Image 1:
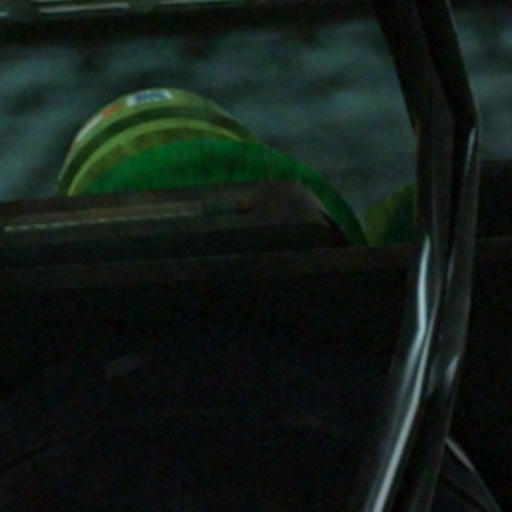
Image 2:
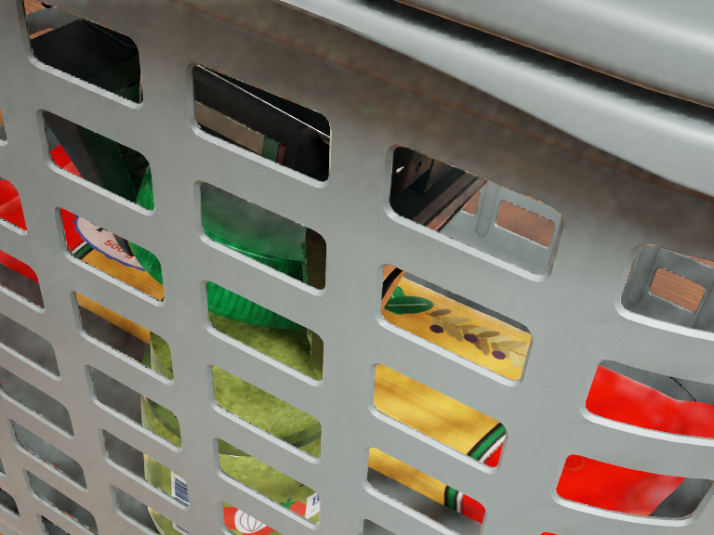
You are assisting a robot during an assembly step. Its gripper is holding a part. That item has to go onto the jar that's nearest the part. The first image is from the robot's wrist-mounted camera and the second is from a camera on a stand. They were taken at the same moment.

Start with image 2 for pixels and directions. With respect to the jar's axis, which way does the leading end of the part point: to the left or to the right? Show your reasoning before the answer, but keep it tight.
Leading end at (243, 259)
10 mm back along its center line: (254, 229)
If it were straight, that would be at (244, 231)
The difference has a component of 9.7 px to the right
At about 3.59 px/mm, that's 9.7 / 3.59 = 2.7 mm
Its back end leans asin(2.7 / 10) = 16° that way, so its leading end points to the left
=> Left

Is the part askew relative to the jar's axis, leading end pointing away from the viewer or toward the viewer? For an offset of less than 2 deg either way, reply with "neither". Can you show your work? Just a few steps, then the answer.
Leading end at (243, 259)
10 mm back along its center line: (254, 229)
If it were straight, that would be at (244, 231)
The difference has a component of 3.4 px away from the viewer
At about 2.15 px/mm, that's 3.4 / 2.15 = 1.6 mm
Its back end leans asin(1.6 / 10) = 9° that way, so its leading end points toward the viewer
=> Toward

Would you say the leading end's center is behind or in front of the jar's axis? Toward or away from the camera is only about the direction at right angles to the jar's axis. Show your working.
Image 2: leading end at (243, 259), jar at (252, 326)
Image 1: leading end at (209, 284), jar at (180, 251)
Let g be the gap along the axis, d the offset away from image 2's camera, and s the offset to the right in image 2
s ≈ -3.0 mm
In image 2 it looks 19.1 mm out along the axis: 0.74 g + 0.67 d = 19.1
In image 1 it looks 8.1 mm out along the axis: 0.3 g + 0.87 d + 0.39 s = 8.1
Solving: g = 23.5 mm, d = 2.6 mm
=> Behind

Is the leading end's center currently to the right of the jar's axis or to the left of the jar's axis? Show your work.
Leading end at (243, 259), jar at (252, 326)
Gap along the axis ≈ 23.5 mm
Pushed straight on, it lands at (242, 320)
Its miss has a component of 10.2 px to the left
Scale that way ≈ 3.37 px/mm
Offset = 10.2 / 3.37 = 3.0 mm
=> Left
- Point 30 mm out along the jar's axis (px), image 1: (193, 295)
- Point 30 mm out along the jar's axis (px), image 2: (254, 247)
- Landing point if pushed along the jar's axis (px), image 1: (196, 250)

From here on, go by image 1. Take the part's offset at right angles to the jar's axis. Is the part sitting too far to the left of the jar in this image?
No

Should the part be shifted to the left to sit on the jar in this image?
Yes
